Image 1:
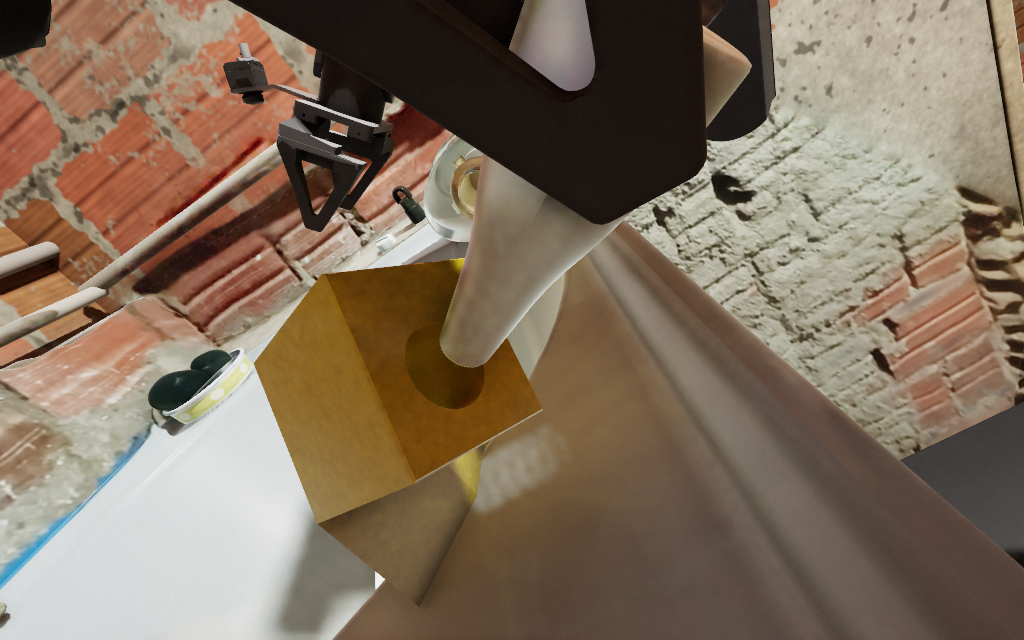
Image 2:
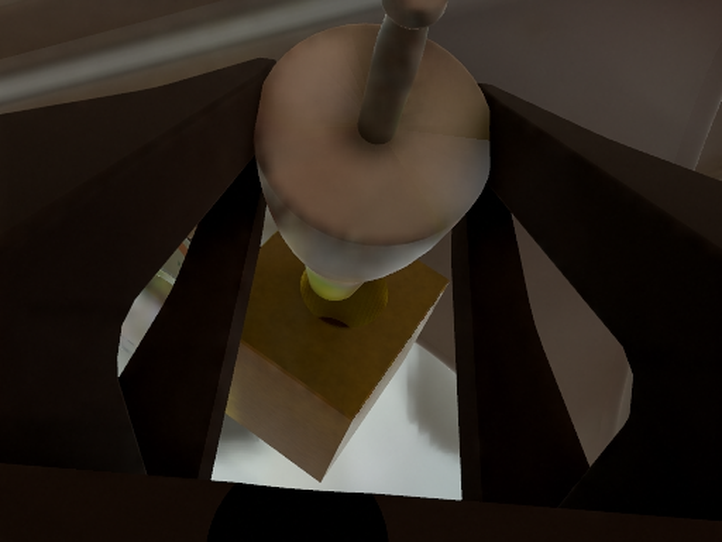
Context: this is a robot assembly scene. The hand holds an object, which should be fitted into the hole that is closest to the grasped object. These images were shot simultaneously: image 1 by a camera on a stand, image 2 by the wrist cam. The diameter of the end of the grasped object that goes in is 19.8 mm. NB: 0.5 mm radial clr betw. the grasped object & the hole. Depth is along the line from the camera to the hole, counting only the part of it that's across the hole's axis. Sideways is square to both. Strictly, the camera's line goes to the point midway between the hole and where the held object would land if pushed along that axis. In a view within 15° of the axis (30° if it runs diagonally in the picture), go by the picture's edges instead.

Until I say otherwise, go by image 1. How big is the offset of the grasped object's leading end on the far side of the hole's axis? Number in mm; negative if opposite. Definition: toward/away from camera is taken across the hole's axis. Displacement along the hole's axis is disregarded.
3.1
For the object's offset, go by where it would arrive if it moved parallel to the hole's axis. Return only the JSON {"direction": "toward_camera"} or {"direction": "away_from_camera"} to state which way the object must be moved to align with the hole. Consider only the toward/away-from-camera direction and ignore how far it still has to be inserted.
{"direction": "toward_camera"}
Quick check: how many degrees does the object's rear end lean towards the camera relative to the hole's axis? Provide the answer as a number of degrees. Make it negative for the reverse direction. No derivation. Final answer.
3
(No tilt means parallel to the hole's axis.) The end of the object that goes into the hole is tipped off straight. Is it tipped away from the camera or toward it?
away
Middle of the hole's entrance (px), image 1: (447, 363)
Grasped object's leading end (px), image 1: (464, 346)
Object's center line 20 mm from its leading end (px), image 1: (499, 282)
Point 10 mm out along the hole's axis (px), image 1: (473, 345)
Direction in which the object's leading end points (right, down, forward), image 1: [-0.40, 0.65, 0.64]
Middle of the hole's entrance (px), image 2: (344, 288)
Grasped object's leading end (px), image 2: (334, 275)
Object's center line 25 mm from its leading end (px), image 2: (344, 241)
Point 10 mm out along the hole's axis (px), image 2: (352, 264)
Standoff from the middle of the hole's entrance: 4.5 mm
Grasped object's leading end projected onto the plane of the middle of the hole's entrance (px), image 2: (331, 286)
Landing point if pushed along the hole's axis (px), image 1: (453, 354)
